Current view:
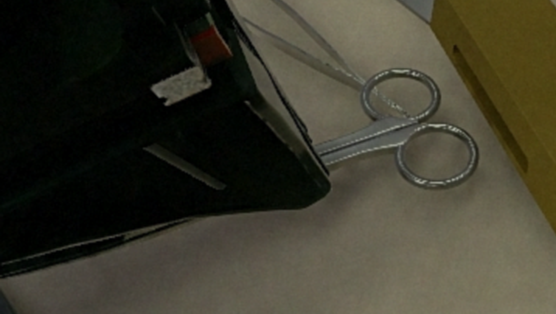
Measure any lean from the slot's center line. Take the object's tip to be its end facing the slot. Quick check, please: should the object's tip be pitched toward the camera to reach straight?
No
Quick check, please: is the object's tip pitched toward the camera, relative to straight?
Yes
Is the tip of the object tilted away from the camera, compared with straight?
No
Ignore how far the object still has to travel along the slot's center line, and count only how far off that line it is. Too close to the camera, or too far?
Too far.
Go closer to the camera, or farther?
Closer.
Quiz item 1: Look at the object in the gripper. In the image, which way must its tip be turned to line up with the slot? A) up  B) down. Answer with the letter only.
B
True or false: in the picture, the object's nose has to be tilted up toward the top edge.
False
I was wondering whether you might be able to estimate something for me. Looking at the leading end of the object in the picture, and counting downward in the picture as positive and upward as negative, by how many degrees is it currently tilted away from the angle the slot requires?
-7°
